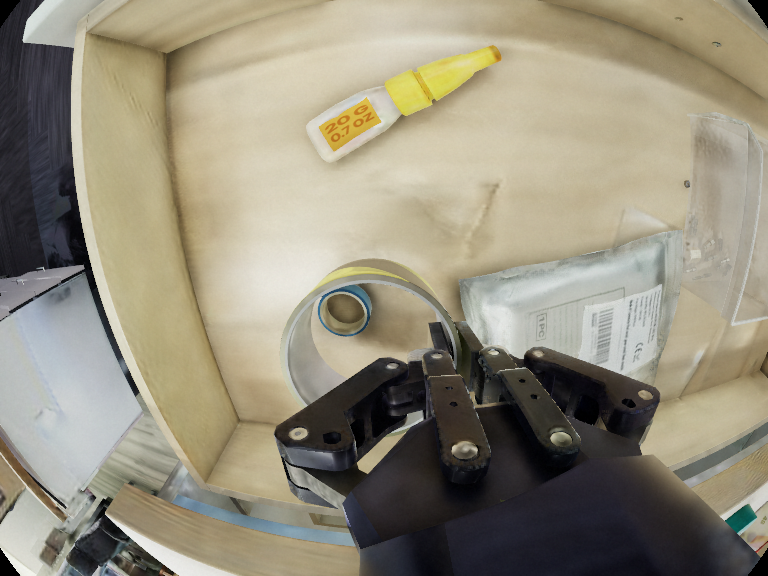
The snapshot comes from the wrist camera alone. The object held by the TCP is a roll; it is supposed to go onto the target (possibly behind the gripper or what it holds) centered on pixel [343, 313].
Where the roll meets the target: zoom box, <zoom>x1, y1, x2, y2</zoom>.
<zoom>260, 210, 490, 440</zoom>
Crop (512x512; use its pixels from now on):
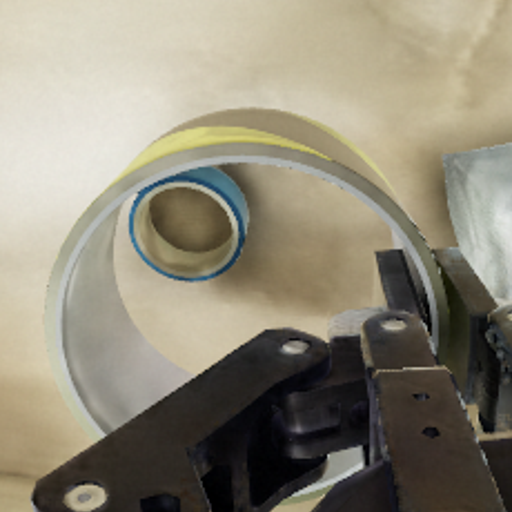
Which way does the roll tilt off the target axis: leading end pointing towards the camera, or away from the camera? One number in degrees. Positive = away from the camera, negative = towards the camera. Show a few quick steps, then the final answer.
If it were straight, the roll would be seen about 30° from end-on
It's seen about 20° from end-on
Its tail end leans 30 - 20 = 10° towards the camera, so its leading end points away from the camera
=> 10
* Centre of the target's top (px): (185, 231)
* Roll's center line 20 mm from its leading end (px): (250, 290)
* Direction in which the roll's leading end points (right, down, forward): [0.00, -0.21, 0.98]
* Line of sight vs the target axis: 29°
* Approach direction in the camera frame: [0.08, -0.38, 0.92]
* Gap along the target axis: 9.9 mm
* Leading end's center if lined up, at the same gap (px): (178, 247)
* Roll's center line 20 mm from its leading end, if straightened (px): (244, 302)
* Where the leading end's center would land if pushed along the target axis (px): (256, 246)
